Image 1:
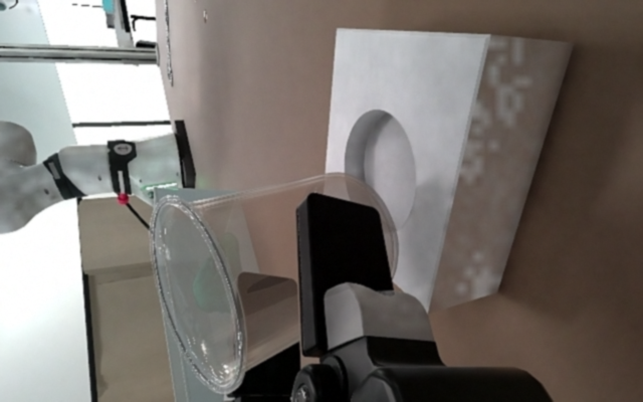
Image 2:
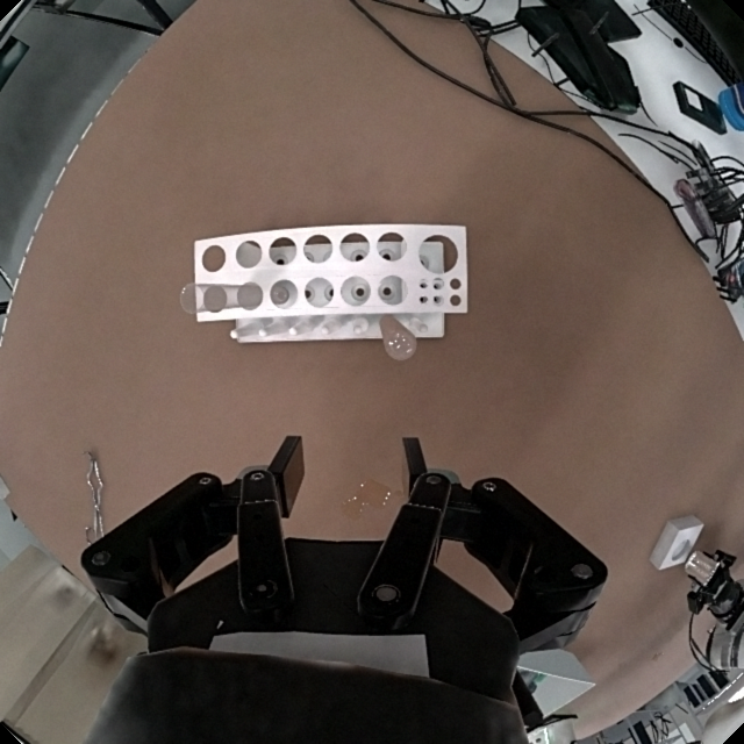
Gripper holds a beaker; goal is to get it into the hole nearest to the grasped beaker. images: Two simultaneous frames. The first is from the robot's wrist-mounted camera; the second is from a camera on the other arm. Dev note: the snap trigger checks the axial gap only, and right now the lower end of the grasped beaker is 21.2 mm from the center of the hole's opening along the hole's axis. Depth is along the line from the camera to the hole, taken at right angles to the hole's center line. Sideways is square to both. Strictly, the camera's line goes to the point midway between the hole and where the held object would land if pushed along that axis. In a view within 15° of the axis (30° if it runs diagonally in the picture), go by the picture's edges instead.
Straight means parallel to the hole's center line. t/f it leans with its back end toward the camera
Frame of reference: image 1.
true

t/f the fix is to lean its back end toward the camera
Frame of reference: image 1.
false

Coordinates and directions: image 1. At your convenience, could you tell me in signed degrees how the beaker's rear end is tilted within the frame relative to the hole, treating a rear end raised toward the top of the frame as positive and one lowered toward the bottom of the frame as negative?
-6°

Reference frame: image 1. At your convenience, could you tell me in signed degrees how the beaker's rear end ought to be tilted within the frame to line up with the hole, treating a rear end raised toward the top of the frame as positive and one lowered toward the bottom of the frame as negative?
+6°

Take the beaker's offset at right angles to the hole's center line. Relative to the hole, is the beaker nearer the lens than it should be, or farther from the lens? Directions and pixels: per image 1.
Nearer

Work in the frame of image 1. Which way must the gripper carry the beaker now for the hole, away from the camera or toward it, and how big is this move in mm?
Away from the camera, 12.3 mm.
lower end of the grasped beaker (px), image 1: (351, 234)
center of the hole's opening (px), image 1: (375, 173)
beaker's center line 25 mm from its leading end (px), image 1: (294, 255)
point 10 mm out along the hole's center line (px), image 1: (353, 175)
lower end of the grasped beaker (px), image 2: (690, 559)
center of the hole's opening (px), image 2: (680, 550)
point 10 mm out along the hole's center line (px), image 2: (683, 553)
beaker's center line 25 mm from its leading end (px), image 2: (699, 566)
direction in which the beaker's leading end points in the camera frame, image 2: [-0.27, -0.21, 0.94]
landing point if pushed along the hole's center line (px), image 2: (684, 553)
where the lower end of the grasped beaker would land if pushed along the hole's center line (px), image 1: (401, 225)

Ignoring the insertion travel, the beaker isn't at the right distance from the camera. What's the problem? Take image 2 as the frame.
It's too far from the camera.

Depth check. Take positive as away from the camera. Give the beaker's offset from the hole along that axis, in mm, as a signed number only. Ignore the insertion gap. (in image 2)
+24.4
